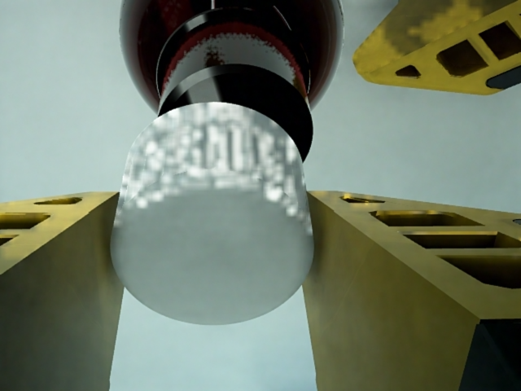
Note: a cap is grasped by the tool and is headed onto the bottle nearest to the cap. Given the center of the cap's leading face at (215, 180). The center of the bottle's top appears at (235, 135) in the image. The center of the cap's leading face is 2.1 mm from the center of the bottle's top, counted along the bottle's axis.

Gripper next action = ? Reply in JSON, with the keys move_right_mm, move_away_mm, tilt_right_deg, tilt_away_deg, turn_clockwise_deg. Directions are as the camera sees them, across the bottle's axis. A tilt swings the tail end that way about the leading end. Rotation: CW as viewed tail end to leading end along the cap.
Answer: {"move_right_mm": 3.3, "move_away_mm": -7.5, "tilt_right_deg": 0, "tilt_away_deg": 1, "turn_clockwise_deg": 0}
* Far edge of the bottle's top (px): (234, 198)
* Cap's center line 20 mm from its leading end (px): (212, 262)
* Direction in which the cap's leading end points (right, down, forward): [-0.04, -0.61, 0.79]
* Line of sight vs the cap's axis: 36 deg
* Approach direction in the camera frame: [-0.05, -0.61, 0.79]
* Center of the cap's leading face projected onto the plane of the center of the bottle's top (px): (215, 172)
